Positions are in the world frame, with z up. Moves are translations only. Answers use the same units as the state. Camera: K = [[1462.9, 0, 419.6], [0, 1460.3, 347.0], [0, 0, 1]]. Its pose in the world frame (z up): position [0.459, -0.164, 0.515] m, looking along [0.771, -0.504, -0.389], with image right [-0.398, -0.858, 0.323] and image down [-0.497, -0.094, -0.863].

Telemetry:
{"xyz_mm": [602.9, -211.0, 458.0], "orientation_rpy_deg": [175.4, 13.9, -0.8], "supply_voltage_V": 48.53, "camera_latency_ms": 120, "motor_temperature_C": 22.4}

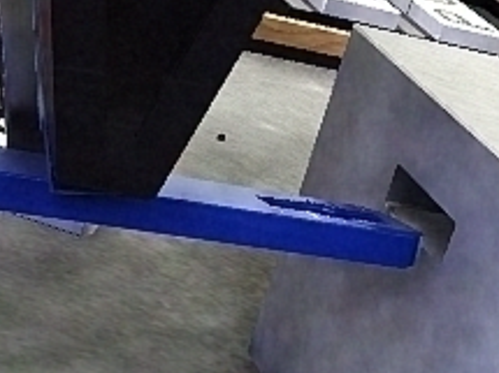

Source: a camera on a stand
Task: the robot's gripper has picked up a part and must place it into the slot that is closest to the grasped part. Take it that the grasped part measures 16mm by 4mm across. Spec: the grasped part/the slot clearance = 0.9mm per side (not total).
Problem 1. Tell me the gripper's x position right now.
602.9 mm
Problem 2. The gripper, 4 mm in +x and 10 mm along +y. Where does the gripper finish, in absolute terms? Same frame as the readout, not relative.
[606.9, -201.0, 458.0]
